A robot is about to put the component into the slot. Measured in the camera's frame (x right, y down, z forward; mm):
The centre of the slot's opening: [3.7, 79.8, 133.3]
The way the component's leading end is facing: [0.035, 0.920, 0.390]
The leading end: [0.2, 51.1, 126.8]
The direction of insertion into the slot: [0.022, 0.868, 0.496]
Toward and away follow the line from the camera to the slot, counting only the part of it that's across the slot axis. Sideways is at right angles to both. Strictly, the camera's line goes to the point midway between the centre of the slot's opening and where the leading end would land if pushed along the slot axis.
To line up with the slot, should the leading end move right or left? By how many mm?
2.8 mm right
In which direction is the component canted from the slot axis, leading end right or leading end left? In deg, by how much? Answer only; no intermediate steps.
0.7° right
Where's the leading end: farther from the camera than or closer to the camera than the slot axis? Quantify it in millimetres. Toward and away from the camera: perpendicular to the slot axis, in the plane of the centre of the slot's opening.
8.7 mm farther
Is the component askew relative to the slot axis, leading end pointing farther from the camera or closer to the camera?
Closer
